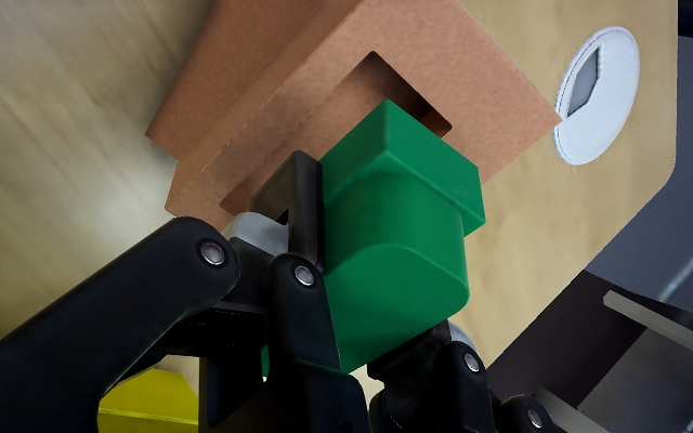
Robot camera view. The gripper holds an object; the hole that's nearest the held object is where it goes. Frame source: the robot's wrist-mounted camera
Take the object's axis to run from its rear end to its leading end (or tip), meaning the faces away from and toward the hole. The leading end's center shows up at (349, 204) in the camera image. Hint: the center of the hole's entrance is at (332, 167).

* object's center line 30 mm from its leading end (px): (342, 295)
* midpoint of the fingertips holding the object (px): (343, 219)
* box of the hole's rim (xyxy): [217, 49, 453, 261]
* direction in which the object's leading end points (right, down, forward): [0.06, -0.71, 0.70]
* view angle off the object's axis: 44.5°
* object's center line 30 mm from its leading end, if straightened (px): (361, 279)
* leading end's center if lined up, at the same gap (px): (336, 204)
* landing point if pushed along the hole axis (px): (344, 166)
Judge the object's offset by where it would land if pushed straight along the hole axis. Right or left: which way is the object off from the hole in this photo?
It's off to the right.
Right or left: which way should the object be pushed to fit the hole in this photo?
It should be pushed to the left.
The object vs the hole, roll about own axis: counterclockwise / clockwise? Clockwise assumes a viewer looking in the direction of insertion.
counterclockwise
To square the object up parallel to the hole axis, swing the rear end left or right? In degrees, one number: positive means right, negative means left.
8.9
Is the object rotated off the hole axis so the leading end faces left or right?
right
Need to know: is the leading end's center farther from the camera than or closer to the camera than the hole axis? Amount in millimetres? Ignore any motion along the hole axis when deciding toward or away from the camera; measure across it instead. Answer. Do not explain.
0 mm
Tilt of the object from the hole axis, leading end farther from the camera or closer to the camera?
closer
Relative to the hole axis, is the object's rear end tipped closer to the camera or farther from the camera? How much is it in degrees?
farther, 9.1°
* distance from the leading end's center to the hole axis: 3 mm
